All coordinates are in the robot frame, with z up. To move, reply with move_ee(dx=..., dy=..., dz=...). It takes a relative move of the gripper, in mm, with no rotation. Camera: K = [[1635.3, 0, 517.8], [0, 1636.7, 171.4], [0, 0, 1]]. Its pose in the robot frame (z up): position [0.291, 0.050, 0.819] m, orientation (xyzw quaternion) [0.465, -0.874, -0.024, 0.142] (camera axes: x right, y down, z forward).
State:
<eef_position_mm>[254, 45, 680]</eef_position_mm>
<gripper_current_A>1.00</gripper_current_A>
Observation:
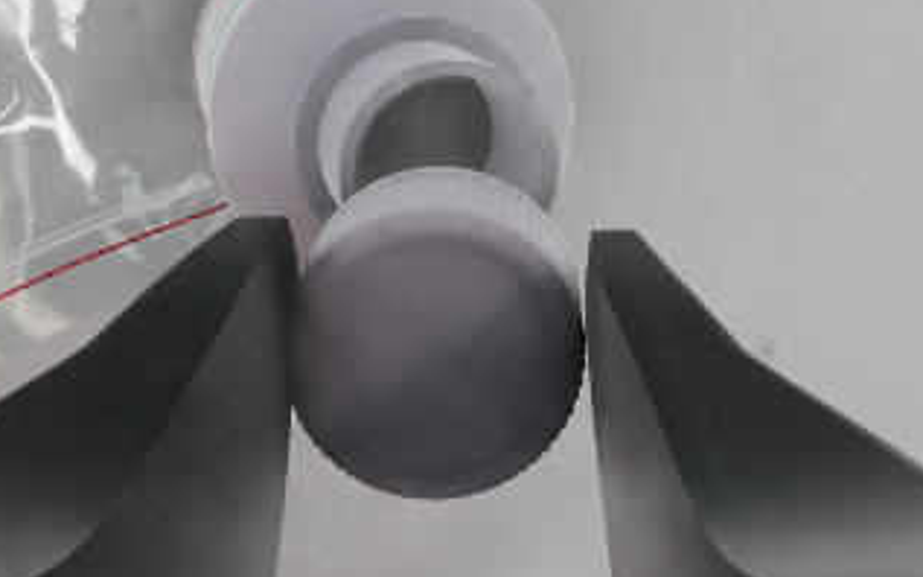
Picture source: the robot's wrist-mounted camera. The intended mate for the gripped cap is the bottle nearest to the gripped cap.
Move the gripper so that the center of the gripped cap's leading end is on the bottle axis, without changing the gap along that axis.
move_ee(dx=10, dy=-8, dz=0)

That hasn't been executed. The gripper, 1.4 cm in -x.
move_ee(dx=-14, dy=0, dz=0)

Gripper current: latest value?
1.00 A
